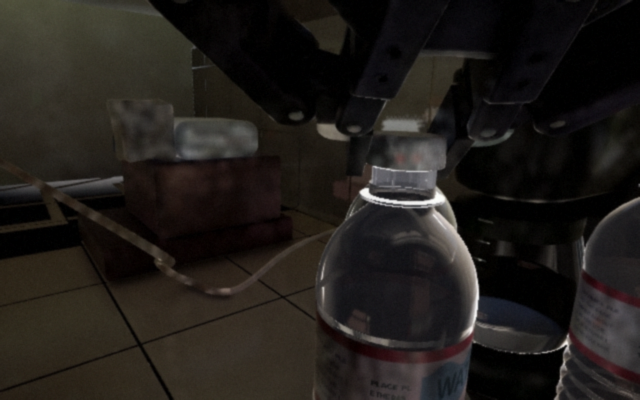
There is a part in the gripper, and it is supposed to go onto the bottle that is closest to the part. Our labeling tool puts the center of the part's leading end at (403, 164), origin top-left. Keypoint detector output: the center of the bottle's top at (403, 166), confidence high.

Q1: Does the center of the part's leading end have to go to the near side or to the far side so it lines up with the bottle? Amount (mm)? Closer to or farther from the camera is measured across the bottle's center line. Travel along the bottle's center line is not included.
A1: Hard to tell from this view: probably between 3.0 mm to the near side and 9.0 mm to the far side. A closer look or another angle would help.

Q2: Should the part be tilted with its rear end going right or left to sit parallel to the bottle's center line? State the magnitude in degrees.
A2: Left, 1 degree

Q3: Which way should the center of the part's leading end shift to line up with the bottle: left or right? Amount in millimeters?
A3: Right, 0.1 mm

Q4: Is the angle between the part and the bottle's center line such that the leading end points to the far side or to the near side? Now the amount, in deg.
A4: 0 degrees
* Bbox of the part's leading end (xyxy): [363, 158, 444, 171]
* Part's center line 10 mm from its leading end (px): (406, 137)
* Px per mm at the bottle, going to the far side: 0.4

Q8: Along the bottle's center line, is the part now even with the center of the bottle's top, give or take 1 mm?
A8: Yes
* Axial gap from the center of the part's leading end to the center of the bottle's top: 0.9 mm
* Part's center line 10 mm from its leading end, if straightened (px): (405, 137)
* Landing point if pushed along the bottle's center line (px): (403, 166)
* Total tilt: 1 degree
